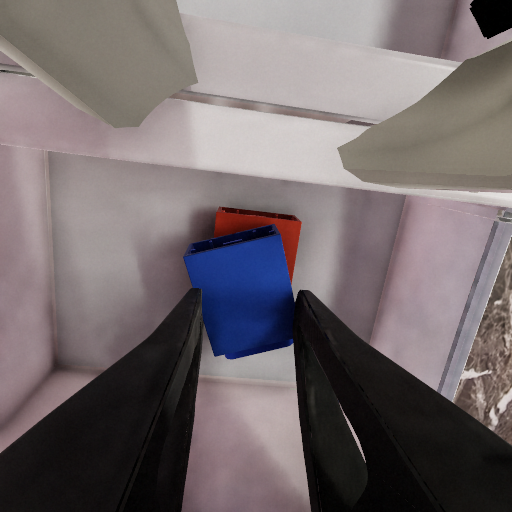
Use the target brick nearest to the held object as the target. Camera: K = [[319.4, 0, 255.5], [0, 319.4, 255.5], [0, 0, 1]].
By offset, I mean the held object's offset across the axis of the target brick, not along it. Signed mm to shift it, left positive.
-3.9 mm
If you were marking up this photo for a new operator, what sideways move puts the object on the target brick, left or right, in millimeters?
Right, 3.9 mm
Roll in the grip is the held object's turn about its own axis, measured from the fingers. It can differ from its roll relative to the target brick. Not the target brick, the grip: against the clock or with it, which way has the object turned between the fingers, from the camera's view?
against
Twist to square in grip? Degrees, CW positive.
+15°
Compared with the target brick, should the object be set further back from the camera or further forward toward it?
Further forward
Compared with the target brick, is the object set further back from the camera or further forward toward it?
Further back
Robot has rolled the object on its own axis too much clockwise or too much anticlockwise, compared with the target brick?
anticlockwise
